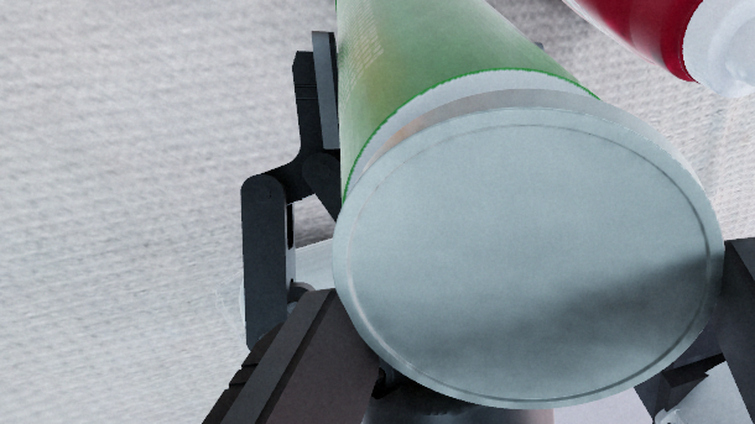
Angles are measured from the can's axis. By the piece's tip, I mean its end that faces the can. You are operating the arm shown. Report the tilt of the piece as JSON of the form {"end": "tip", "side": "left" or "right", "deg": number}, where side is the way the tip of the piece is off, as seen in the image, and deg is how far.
{"end": "tip", "side": "right", "deg": 17}
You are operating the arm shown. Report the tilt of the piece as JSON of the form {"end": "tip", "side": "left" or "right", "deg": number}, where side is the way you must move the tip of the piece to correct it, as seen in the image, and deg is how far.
{"end": "tip", "side": "left", "deg": 17}
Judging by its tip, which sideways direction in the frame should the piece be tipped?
Left
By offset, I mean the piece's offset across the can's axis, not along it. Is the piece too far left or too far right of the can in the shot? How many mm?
Right, 0.9 mm
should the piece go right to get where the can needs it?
no
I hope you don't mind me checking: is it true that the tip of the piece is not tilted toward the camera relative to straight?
Yes
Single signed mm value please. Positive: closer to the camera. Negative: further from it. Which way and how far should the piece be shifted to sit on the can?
-1.0
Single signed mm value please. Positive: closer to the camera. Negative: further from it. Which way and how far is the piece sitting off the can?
1.0
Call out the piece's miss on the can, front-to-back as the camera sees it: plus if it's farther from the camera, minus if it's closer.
-1.0 mm
